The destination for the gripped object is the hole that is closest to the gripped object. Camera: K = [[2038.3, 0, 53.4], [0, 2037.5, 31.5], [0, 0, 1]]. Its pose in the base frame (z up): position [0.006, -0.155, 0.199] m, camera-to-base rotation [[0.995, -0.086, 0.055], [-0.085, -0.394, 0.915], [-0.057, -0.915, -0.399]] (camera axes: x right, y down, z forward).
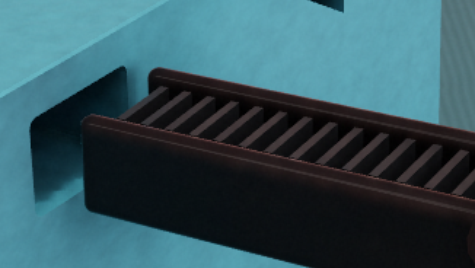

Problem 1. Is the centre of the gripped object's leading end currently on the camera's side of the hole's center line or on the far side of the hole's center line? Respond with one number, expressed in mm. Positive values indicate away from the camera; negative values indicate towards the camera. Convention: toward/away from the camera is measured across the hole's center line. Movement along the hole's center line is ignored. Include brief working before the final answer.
Leading end at (118, 136), hole at (81, 140)
Gap along the axis ≈ 4.0 mm
Pushed straight in, it lands at (95, 129)
Its miss has a component of 9.9 px away from the camera
Scale that way ≈ 4.17 px/mm
Offset = 9.9 / 4.17 = 2.4 mm
Answer: 2.4

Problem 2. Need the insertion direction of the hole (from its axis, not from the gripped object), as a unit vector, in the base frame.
[-0.72, 0.69, 0.00]

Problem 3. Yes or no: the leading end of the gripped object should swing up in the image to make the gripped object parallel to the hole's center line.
Yes

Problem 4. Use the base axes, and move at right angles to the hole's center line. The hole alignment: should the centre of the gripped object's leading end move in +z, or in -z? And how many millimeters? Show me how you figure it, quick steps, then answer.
Move down in the image ≈ 1.9 mm, along [-0.37, -0.39, -0.84]
Move away from the camera ≈ -2.4 mm, along [0.58, 0.61, -0.54]
z: 1.9 × -0.84 + -2.4 × -0.54 = -0.3 mm
Answer: 0.3 mm -z

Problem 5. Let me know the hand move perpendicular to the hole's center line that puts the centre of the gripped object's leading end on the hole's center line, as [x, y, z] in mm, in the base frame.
[-2.1, -2.2, -0.3]

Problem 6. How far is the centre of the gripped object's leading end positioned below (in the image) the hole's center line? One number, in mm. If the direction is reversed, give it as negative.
-1.9

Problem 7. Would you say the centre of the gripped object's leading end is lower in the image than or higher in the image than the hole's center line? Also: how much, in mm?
1.9 mm higher

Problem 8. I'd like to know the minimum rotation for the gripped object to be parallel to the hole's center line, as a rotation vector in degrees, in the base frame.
[0, 0, -6]

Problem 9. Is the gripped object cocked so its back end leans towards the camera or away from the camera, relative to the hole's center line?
Away

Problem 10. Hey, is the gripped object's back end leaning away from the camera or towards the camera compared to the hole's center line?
Away
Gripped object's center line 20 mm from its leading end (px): (250, 167)
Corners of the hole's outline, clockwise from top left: (28, 121), (126, 62), (131, 158), (36, 220)
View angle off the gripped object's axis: 61°
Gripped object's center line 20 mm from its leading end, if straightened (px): (242, 173)
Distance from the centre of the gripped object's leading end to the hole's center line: 3.0 mm
